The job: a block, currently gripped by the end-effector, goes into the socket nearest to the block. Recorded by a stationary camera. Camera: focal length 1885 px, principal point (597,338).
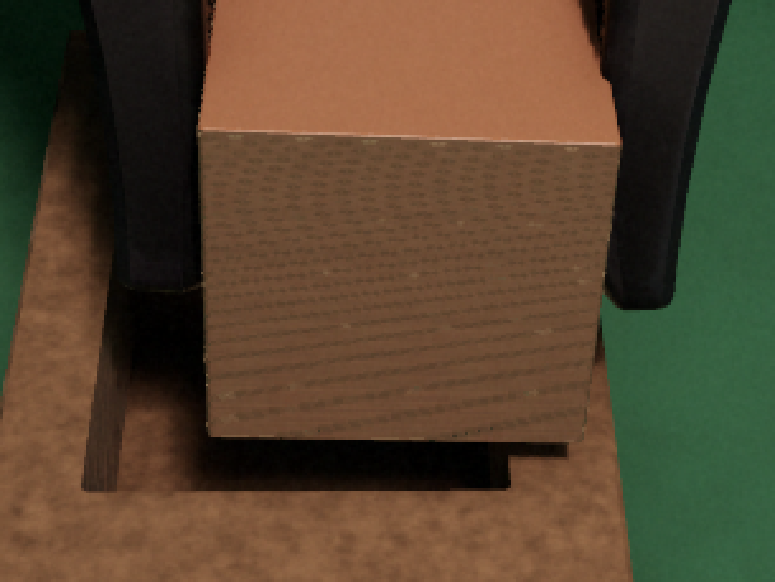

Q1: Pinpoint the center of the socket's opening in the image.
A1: (303,343)
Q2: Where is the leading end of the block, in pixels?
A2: (396,329)
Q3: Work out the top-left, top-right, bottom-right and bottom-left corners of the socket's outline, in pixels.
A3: (118,213), (491,218), (511,489), (80,492)
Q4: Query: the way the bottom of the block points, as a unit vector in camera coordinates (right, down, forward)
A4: [-0.10, 0.78, 0.62]
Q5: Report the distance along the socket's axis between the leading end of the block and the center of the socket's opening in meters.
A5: 0.0032 m
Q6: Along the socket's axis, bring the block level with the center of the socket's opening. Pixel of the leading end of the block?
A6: (396,355)
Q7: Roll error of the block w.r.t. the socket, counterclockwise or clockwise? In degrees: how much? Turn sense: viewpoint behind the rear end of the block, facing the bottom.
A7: 0°
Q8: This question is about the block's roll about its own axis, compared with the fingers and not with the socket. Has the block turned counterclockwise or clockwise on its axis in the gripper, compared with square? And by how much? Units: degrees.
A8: Counterclockwise, 1°
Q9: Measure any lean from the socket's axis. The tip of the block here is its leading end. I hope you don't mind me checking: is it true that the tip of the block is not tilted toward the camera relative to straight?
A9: No
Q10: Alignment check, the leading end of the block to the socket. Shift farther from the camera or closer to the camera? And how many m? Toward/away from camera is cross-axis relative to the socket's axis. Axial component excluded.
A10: Farther, 0.0014 m
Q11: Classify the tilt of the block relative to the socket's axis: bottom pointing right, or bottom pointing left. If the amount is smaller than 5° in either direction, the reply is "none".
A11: none
